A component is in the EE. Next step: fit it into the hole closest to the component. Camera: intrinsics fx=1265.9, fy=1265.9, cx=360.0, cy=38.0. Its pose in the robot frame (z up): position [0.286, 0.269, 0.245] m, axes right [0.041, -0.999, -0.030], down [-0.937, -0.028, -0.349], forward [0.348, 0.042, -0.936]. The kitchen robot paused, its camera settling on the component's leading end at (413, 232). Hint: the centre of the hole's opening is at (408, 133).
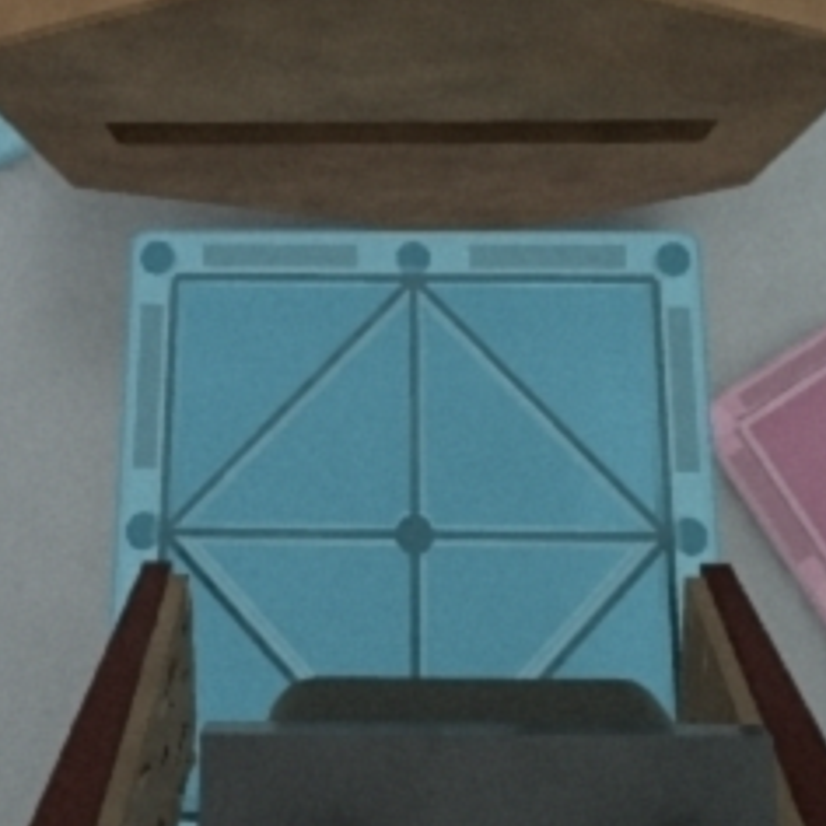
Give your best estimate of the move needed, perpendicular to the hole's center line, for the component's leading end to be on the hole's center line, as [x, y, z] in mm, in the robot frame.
[0.0, 0.5, 5.2]
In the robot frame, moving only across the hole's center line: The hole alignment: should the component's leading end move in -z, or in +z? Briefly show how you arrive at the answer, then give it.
Move right ≈ -0.4 mm, along [0.04, -1.00, 0.01]
Move away from the camera ≈ -5.2 mm, along [0.00, -0.01, -1.00]
z: -0.4 × 0.01 + -5.2 × -1.0 = 5.2 mm
Final answer: +z
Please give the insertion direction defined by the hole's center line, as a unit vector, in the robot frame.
[1.00, 0.04, 0.00]
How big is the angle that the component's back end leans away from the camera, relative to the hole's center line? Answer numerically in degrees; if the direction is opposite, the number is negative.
5
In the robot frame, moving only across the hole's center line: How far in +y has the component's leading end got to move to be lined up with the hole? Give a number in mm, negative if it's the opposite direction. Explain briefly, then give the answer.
Move right ≈ -0.4 mm, along [0.04, -1.00, 0.01]
Move away from the camera ≈ -5.2 mm, along [0.00, -0.01, -1.00]
y: -0.4 × -1.0 + -5.2 × -0.01 = 0.5 mm
Final answer: 0.5
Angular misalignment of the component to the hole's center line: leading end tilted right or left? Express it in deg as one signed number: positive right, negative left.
0
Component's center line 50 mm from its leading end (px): (415, 642)
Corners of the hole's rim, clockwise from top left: (102, 122), (720, 119), (701, 142), (119, 145)
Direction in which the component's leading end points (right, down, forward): [0.01, -0.96, 0.27]
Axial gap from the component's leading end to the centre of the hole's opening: 12.3 mm
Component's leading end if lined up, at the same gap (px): (409, 224)
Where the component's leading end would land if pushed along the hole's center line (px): (412, 143)
